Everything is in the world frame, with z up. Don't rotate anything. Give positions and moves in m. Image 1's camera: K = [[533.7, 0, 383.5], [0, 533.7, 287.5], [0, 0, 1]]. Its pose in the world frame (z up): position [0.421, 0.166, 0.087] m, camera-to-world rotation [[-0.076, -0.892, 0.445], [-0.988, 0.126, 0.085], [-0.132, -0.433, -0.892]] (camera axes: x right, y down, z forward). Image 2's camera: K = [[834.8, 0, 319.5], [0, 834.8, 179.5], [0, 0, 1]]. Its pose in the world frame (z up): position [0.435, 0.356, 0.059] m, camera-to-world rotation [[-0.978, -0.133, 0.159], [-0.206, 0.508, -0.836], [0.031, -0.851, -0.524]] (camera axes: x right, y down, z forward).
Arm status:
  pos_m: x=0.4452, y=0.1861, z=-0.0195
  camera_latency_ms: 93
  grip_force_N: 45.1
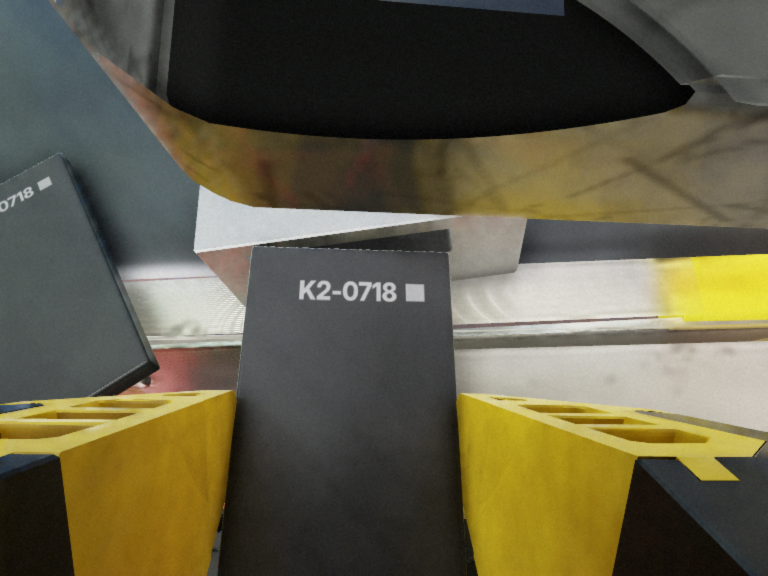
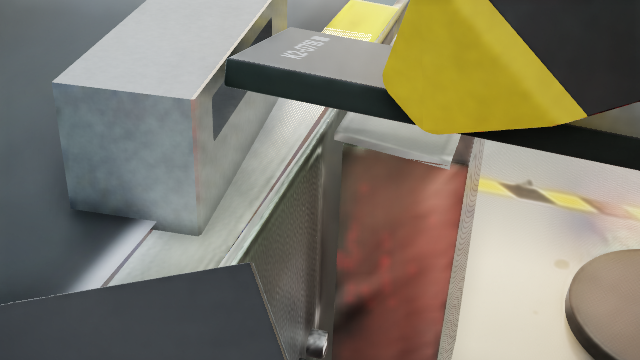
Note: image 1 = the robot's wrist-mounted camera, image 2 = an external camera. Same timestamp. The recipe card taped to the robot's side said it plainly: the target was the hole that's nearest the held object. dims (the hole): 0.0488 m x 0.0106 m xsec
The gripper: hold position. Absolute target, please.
x=0.4452, y=0.1861, z=-0.0195

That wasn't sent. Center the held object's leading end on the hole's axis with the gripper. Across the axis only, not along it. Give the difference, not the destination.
x=0.0000, y=0.0009, z=-0.0050
